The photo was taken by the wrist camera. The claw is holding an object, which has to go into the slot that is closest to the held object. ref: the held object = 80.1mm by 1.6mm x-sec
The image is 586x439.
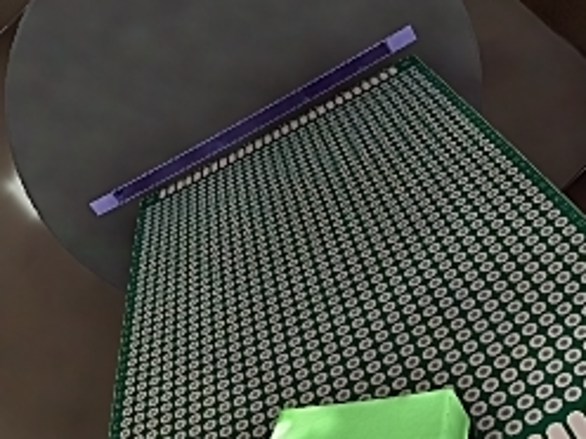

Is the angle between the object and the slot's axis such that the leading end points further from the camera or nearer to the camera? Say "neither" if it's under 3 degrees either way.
neither

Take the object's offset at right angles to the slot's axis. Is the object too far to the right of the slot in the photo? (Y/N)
Y

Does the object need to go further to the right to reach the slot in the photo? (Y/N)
N

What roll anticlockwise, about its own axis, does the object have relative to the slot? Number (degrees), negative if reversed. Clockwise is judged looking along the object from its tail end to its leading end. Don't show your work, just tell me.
-1

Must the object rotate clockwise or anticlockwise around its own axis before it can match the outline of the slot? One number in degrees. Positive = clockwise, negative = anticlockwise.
-1

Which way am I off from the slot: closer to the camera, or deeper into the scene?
Deeper into the scene.

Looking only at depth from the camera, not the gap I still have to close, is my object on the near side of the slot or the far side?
It's on the far side.

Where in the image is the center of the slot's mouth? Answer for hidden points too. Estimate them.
(248, 125)

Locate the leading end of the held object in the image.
(276, 131)

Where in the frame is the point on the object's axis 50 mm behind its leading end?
(306, 231)

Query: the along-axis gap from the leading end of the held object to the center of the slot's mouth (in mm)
1.6 mm

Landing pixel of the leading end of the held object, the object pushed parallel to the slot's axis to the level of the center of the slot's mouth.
(275, 129)
